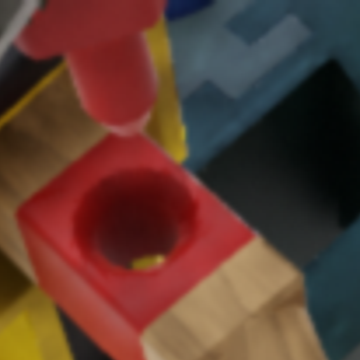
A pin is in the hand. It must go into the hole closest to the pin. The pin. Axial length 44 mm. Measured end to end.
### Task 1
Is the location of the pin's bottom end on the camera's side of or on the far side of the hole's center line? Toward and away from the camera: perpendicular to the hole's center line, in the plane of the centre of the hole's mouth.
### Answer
Camera's side
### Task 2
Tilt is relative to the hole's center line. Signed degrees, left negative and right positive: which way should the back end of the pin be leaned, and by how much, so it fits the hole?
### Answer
+3°
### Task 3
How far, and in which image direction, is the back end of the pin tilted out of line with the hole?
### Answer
3° to the left
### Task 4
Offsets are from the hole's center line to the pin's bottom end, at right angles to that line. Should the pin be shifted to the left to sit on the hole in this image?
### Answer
Yes
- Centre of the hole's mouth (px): (134, 221)
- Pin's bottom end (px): (129, 122)
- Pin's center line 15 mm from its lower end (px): (96, 20)
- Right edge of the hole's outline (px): (190, 208)
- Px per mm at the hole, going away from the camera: 8.4
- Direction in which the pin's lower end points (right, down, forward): [0.22, 0.34, 0.92]
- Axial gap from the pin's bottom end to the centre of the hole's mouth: 19.9 mm
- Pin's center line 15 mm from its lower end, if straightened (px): (106, 15)
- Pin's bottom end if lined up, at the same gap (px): (107, 103)
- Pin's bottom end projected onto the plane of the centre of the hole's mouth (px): (155, 240)
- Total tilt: 4°
